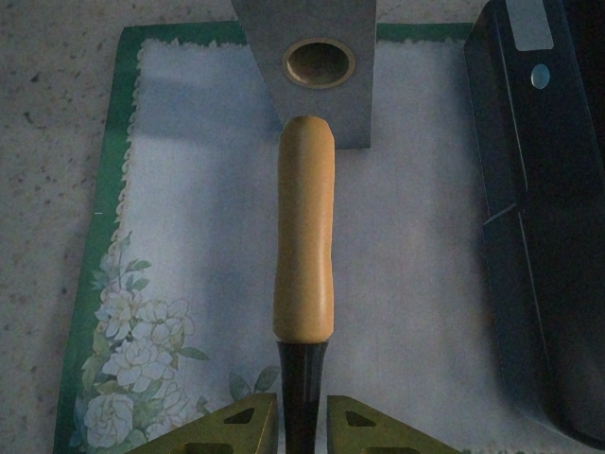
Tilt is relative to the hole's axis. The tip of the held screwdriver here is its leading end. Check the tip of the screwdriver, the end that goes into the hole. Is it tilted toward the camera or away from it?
Toward the camera
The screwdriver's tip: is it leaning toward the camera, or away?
toward
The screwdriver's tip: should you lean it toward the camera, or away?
away
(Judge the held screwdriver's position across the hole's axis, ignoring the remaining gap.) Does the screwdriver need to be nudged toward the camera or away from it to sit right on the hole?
Toward it
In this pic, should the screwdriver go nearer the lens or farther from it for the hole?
Nearer
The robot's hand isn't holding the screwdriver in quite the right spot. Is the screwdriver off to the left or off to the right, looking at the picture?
It's off to the left.
